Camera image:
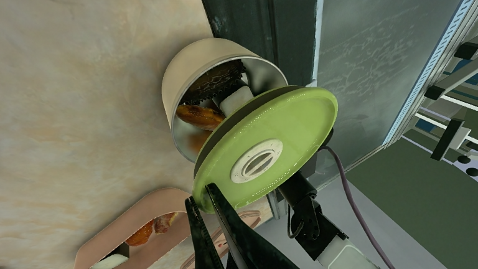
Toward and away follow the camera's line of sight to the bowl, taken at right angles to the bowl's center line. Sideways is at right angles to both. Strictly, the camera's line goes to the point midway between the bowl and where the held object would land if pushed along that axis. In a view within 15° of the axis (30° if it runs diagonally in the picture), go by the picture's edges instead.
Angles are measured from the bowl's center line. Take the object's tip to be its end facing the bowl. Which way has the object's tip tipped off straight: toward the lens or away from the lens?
Toward the lens, by 9°.
